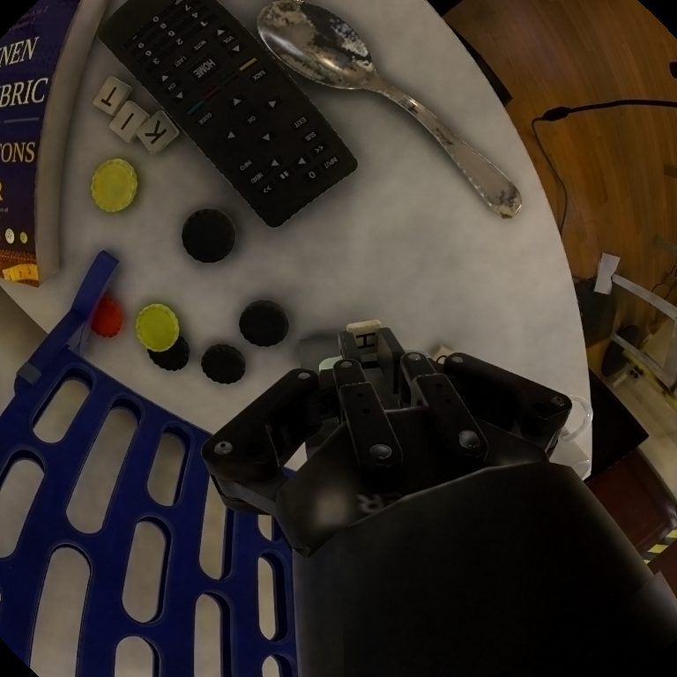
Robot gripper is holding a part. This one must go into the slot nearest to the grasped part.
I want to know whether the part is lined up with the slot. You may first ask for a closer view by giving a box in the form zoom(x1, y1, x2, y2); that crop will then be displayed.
zoom(320, 290, 420, 390)
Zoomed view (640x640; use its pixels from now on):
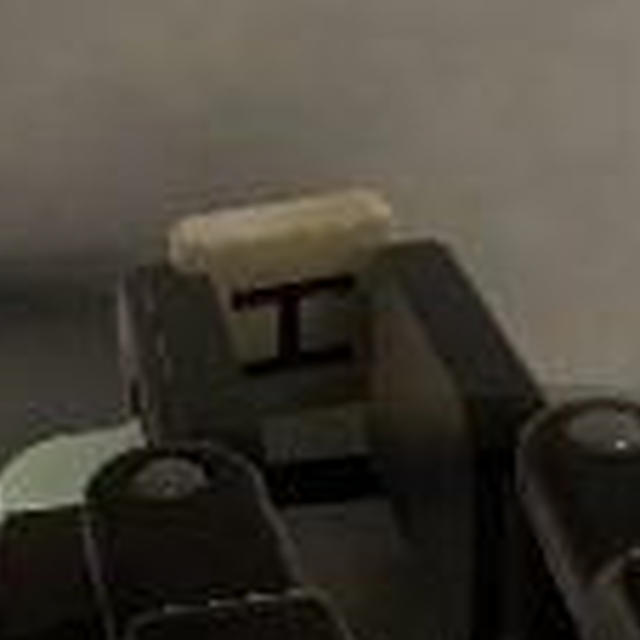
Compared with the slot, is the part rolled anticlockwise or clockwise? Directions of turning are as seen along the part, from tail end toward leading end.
Anticlockwise
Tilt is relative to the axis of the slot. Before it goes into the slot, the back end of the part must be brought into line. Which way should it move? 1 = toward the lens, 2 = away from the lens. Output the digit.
1
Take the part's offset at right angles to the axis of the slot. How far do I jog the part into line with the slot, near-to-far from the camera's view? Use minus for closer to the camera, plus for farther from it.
+2 mm
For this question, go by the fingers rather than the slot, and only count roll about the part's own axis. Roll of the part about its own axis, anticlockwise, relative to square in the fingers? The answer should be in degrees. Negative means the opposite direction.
+10.3
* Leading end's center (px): [282, 406]
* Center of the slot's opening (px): [286, 484]
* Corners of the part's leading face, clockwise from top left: [172, 411], [370, 374], [391, 401], [189, 439]
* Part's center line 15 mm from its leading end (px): [284, 258]
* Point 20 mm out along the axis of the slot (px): [294, 303]
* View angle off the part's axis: 57.7°
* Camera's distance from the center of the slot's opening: 18.7 cm
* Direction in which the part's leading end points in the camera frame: [0.03, 0.87, 0.49]
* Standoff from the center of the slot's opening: 10 mm
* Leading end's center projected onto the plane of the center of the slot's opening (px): [278, 495]
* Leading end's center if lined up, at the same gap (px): [290, 395]
